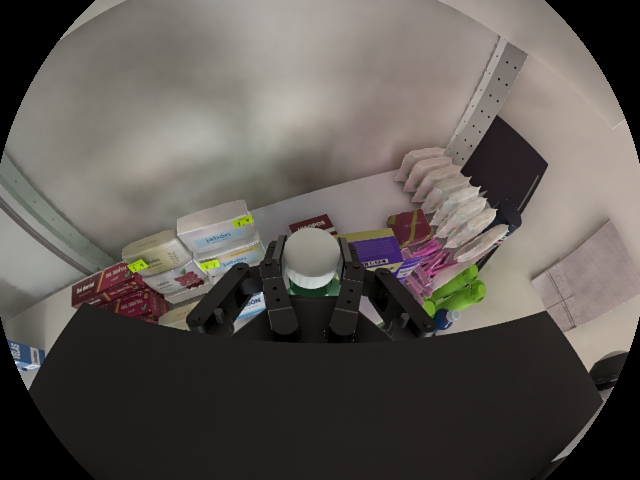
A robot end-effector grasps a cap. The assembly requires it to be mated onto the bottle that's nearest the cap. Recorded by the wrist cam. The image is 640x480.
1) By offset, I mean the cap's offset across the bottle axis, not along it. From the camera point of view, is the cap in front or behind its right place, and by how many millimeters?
Behind, 12.5 mm

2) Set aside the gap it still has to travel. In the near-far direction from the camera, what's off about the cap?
It's too far from the camera.

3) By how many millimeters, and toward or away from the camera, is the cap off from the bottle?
12.5 mm away from the camera.

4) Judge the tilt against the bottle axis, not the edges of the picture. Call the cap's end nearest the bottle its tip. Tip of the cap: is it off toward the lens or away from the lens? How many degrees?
Away from the lens, 4°

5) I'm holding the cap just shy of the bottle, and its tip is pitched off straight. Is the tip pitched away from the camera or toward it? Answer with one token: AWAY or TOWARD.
AWAY

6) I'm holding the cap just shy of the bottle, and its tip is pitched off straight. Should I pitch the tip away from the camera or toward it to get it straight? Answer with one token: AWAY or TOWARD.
TOWARD
